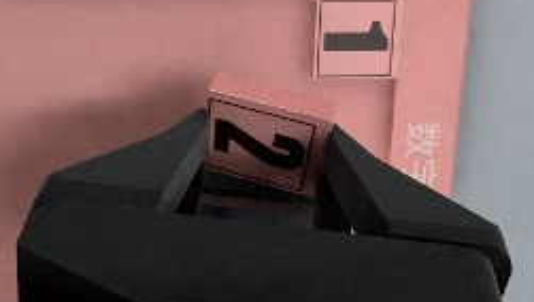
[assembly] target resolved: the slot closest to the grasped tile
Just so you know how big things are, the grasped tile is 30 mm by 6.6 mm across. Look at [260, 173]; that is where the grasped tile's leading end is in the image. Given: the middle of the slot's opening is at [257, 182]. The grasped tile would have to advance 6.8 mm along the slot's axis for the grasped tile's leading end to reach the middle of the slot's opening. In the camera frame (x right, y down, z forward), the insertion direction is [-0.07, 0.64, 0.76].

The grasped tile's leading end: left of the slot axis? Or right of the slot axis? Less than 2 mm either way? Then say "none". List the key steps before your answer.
Leading end at [260, 173], slot at [257, 182]
Gap along the axis ≈ 6.8 mm
Pushed straight in, it lands at [258, 189]
Its miss has a component of 1.6 px right
Scale that way ≈ 3.72 px/mm
Offset = 1.6 / 3.72 = 0.4 mm
=> none
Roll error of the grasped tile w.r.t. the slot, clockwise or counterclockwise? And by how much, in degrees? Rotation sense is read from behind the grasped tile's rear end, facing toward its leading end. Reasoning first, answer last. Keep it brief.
Across its leading end, its midline runs from [206, 158] to [316, 189]
Matched to the slot, that would run from [203, 167] to [317, 180]
So it's rolled about 11° clockwise
=> 11 degrees clockwise
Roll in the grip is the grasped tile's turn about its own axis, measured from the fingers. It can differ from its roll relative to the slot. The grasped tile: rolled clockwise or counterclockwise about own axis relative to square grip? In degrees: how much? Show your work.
Across its leading end, its midline runs from [206, 158] to [316, 189]
Square in the fingers, that would run from [203, 167] to [317, 180]
So it's rolled about 11° clockwise
=> 11 degrees clockwise
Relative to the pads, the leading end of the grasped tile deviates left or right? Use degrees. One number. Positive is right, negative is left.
0
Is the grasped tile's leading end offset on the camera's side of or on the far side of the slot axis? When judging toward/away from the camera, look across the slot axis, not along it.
camera's side
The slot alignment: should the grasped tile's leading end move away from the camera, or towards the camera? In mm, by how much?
2.1 mm away
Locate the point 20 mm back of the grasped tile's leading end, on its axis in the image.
[268, 123]
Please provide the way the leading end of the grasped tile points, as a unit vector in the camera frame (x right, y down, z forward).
[-0.06, 0.65, 0.76]
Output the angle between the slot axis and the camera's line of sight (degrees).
37
